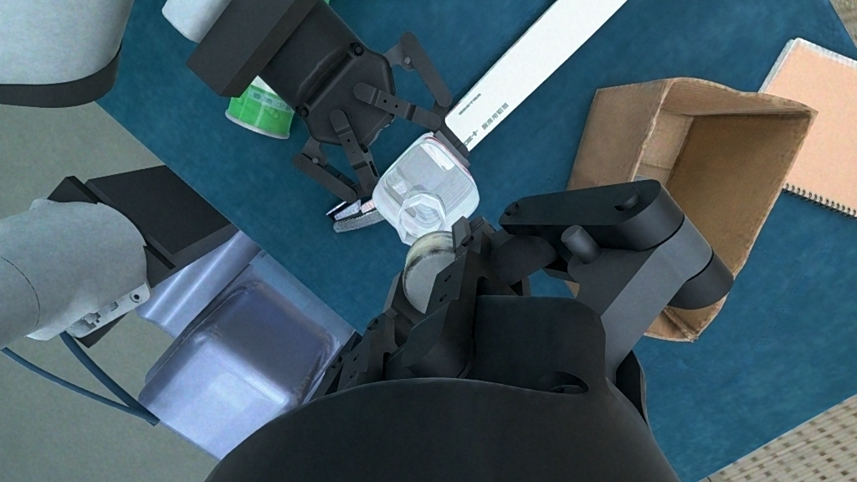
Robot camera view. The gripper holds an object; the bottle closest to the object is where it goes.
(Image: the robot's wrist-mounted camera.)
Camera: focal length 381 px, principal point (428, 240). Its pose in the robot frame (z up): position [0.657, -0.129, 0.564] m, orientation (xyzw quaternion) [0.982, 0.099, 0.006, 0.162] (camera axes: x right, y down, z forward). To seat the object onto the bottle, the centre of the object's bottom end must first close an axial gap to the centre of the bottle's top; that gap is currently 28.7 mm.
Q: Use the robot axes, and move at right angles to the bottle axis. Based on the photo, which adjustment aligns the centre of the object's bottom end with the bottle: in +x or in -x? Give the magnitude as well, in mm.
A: 12.4 mm -x
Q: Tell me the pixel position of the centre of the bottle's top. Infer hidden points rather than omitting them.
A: (420, 225)
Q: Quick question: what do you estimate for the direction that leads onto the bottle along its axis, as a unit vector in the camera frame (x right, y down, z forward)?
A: [0.02, -0.32, 0.95]
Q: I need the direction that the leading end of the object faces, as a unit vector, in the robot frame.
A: [0.01, 0.01, -1.00]
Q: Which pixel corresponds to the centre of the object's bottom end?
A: (441, 264)
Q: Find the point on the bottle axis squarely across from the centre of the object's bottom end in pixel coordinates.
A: (417, 243)
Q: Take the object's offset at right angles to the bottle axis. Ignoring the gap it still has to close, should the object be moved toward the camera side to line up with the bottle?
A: Yes
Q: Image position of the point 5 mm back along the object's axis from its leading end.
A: (441, 268)
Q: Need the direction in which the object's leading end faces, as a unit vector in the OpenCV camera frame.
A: [0.03, -0.33, 0.94]
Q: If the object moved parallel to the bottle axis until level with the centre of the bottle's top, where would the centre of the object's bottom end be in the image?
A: (440, 243)
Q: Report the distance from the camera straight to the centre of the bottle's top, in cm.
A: 19.7 cm
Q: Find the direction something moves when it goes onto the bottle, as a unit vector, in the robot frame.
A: [0.00, 0.00, -1.00]
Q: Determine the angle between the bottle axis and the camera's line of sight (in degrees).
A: 16
